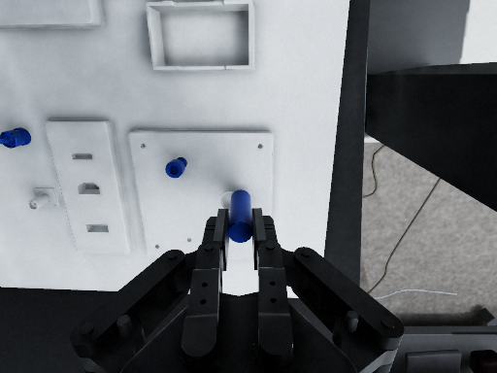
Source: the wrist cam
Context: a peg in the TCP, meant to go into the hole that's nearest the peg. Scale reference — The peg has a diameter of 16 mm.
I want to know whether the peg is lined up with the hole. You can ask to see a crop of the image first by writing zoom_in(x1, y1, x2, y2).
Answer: zoom_in(180, 150, 280, 250)
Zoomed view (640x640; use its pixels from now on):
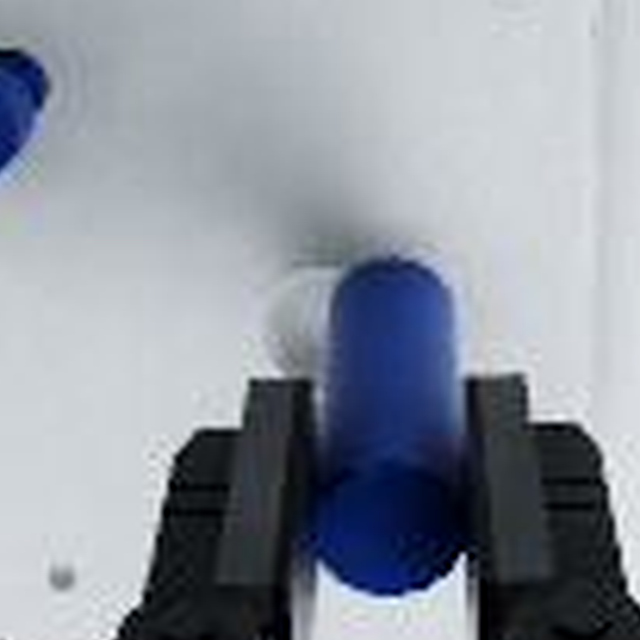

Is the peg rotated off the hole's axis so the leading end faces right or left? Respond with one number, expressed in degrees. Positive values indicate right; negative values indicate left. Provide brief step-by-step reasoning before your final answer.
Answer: Leading end at (392, 313)
30 mm back along its center line: (390, 436)
If it were straight, that would be at (369, 423)
The difference has a component of 23.8 px right
At about 9.15 px/mm, that's 23.8 / 9.15 = 2.6 mm
Its tail end leans asin(2.6 / 30) = 5° that way, so its leading end points left
Final answer: -5

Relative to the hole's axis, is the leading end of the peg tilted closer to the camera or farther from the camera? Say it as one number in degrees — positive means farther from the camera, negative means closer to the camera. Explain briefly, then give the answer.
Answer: Leading end at (392, 313)
30 mm back along its center line: (390, 436)
If it were straight, that would be at (369, 423)
The difference has a component of 8.4 px farther from the camera
At about 8.16 px/mm, that's 8.4 / 8.16 = 1.0 mm
Its tail end leans asin(1.0 / 30) = 2° that way, so its leading end points closer to the camera
Final answer: -2

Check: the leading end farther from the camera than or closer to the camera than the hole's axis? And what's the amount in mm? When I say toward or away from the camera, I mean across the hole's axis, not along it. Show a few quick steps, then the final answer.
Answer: Leading end at (392, 313), hole at (327, 330)
Gap along the axis ≈ 3.3 mm
Pushed straight in, it lands at (394, 303)
Its miss has a component of 42.9 px closer to the camera
Scale that way ≈ 7.22 px/mm
Offset = 42.9 / 7.22 = 5.9 mm
Final answer: 5.9 mm closer

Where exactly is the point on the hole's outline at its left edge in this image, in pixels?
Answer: (260, 314)

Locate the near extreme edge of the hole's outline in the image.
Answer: (342, 269)

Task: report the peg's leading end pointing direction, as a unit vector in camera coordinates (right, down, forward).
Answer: [-0.02, -0.41, 0.91]

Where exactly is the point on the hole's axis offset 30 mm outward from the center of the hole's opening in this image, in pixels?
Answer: (295, 440)

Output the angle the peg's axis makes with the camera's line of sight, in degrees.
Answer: 27

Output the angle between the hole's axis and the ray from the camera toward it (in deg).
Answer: 25

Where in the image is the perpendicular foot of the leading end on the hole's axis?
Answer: (324, 341)
